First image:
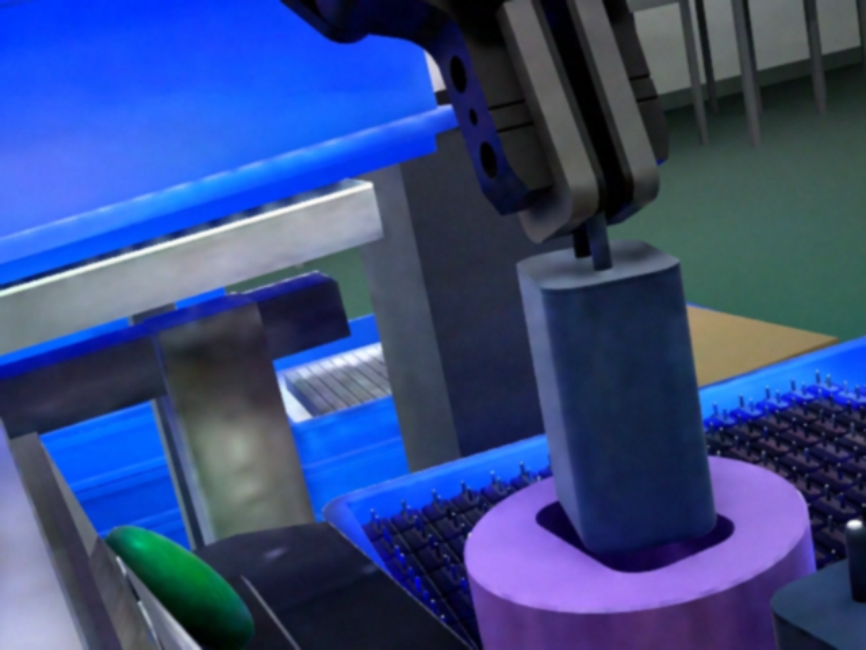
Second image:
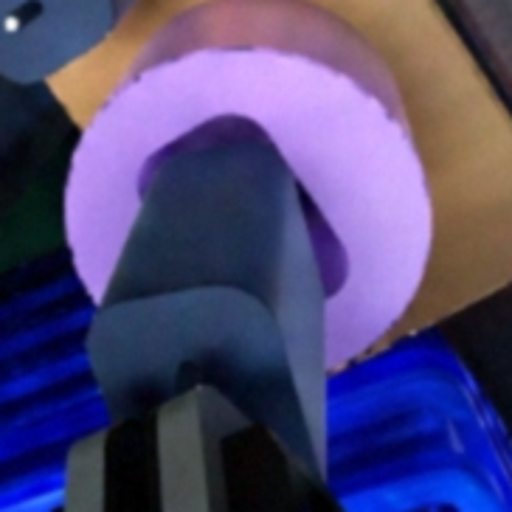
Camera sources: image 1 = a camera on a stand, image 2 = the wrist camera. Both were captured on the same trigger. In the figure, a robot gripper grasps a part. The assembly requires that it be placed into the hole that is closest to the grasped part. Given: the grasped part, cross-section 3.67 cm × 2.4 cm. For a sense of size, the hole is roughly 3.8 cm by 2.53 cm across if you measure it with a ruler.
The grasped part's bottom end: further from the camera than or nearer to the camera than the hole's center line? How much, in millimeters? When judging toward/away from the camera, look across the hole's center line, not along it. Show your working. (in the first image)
The first image: leading end at (633,511), hole at (630,521)
The second image: leading end at (238,241), hole at (242,225)
Let g be the gap along the axis, d the offset away from the first image's camera, and s the offset to the right in the first image
s ≈ 0.8 mm
In the first image it looks 1.8 mm out along the axis: 0.91 g + 0.42 d = 1.8
In the second image it looks 2.8 mm out along the axis: 0.43 g + 0.89 d + 0.19 s = 2.8
Solving: g = 0.8 mm, d = 2.6 mm
So: Further, 2.6 mm
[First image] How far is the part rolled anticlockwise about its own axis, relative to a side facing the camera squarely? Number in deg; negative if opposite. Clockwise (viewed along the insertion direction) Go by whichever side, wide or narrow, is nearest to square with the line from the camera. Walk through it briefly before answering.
Across its leading end, its midline runs from (570,525) to (695,498)
Square to the camera, that would run from (568,520) to (698,502)
So it's rolled about 12° anticlockwise
So: 12
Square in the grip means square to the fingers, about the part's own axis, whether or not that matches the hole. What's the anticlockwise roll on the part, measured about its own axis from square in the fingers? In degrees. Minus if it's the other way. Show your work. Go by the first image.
Across its leading end, its midline runs from (570,525) to (695,498)
Square in the fingers, that would run from (576,531) to (687,492)
So it's rolled about 16° clockwise
So: -16
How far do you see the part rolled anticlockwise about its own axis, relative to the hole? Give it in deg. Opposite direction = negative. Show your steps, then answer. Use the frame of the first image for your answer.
Across its leading end, its midline runs from (570,525) to (695,498)
Matched to the hole, that would run from (577,532) to (686,491)
So it's rolled about 19° clockwise
So: -19
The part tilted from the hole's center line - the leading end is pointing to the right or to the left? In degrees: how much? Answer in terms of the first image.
Left, 1°
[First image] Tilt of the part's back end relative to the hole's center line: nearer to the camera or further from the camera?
Further
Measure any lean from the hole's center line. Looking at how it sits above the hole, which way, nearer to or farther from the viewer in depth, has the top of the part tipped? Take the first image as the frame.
Away from the viewer
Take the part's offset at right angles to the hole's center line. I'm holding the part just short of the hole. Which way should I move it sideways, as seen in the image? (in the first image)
Left.
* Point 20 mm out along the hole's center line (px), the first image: (612,420)
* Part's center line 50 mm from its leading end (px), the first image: (591,249)
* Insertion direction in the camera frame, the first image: [0.20, 0.95, 0.24]
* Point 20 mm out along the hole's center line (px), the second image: (233,282)
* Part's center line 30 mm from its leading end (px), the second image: (221,341)
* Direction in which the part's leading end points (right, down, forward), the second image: [0.15, -0.30, 0.94]
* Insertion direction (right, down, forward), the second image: [0.14, -0.27, 0.95]
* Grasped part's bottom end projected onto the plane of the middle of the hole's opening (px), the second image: (239,239)
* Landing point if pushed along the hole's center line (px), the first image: (633,515)
